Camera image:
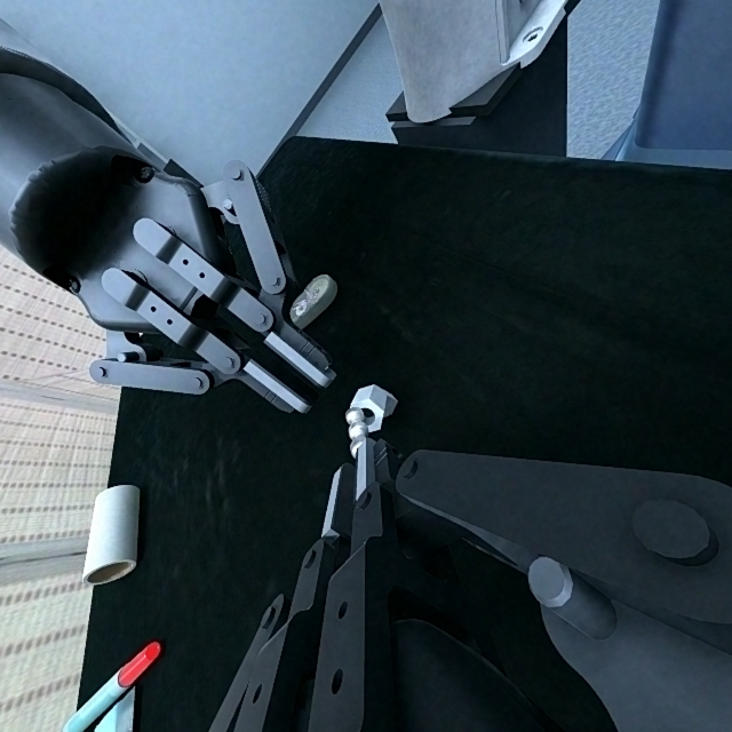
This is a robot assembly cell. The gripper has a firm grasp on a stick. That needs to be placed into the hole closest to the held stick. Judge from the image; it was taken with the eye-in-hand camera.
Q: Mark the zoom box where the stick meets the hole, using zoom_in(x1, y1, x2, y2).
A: zoom_in(300, 360, 420, 480)
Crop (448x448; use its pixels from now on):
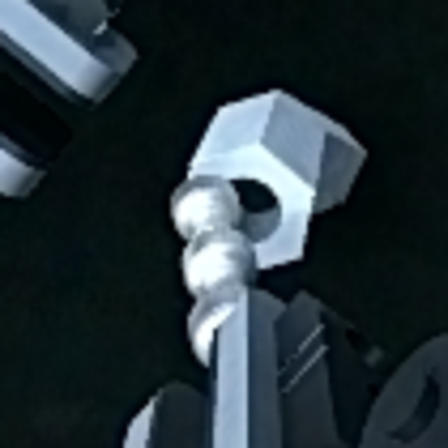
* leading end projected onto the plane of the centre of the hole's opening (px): (206, 198)
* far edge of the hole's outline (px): (234, 242)
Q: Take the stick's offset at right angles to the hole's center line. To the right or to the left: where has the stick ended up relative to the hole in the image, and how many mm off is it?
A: To the left, 6.9 mm
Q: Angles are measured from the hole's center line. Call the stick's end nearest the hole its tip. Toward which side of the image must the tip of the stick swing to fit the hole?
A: Right
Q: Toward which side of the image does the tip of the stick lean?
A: Left
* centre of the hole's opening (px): (246, 211)
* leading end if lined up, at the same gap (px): (244, 216)
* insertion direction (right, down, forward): [0.12, -0.20, 0.97]
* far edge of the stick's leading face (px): (193, 230)
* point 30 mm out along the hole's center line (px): (218, 296)
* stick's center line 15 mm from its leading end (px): (217, 254)
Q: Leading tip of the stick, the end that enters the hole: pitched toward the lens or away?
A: Toward the lens
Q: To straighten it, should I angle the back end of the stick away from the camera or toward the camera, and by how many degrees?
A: Toward the camera, 3 degrees
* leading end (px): (204, 202)
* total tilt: 19°
